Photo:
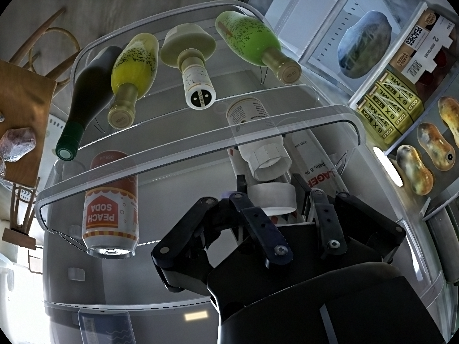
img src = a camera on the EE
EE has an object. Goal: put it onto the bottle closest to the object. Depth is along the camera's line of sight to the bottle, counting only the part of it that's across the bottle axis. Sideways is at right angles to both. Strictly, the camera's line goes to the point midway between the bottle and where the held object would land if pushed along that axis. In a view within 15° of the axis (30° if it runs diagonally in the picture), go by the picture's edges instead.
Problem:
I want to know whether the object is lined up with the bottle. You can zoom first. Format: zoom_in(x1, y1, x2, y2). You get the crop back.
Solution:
zoom_in(200, 130, 320, 250)
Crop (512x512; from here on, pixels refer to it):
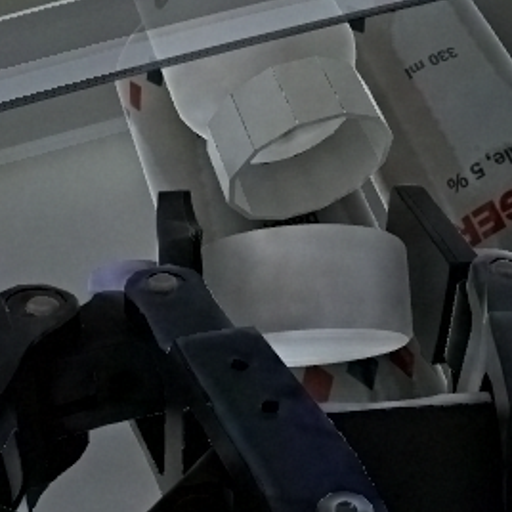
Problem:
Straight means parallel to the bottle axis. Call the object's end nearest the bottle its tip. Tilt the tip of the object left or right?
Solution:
Left
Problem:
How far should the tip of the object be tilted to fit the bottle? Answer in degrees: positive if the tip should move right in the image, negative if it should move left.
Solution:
-17°
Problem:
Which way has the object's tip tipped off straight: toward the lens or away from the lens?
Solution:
Toward the lens, by 5°.
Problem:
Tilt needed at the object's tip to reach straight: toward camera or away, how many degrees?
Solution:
Away, 5°
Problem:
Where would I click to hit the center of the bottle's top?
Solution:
(311, 171)
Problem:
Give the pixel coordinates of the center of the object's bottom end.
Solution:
(296, 258)
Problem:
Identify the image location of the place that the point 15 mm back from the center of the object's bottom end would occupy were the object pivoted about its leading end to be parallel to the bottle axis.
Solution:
(322, 325)
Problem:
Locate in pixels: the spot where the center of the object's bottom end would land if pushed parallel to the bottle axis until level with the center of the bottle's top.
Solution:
(267, 186)
